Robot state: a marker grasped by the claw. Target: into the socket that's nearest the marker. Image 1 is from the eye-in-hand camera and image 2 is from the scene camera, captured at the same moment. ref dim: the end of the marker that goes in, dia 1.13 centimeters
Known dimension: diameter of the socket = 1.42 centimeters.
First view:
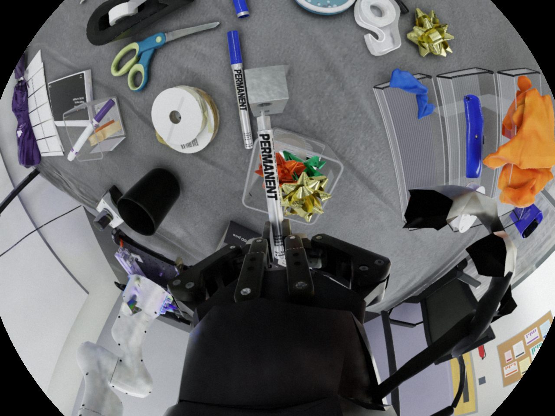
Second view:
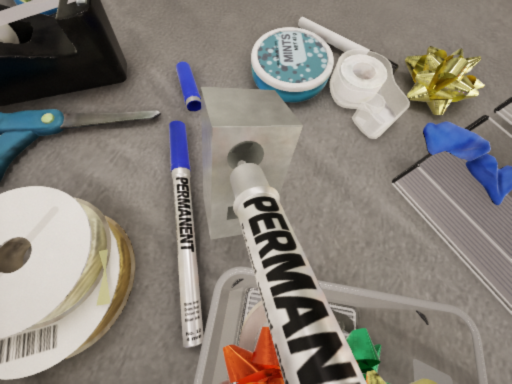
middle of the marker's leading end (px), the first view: (262, 108)
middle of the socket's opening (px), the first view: (264, 104)
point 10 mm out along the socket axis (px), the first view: (266, 115)
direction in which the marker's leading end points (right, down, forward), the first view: [-0.12, -0.97, -0.23]
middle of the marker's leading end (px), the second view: (241, 162)
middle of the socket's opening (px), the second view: (245, 157)
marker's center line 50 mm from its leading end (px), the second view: (294, 305)
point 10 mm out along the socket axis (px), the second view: (253, 174)
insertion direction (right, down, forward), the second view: [-0.28, -0.72, 0.64]
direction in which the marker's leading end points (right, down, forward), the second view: [-0.27, -0.68, 0.69]
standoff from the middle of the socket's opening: 0.29 cm
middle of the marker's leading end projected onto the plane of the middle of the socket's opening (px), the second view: (239, 157)
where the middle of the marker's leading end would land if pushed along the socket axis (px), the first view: (261, 105)

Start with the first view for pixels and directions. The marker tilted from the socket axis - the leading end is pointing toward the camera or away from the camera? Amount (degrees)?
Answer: away, 3°

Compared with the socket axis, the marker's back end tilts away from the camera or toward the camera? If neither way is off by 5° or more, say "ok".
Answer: ok

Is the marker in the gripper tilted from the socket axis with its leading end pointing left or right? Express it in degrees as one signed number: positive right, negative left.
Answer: 1

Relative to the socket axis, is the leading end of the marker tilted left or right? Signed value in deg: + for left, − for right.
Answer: -1

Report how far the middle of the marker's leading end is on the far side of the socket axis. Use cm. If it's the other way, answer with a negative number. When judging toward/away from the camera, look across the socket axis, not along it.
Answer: -0.02

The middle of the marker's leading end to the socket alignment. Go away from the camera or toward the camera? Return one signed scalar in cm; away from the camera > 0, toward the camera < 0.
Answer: 0.02
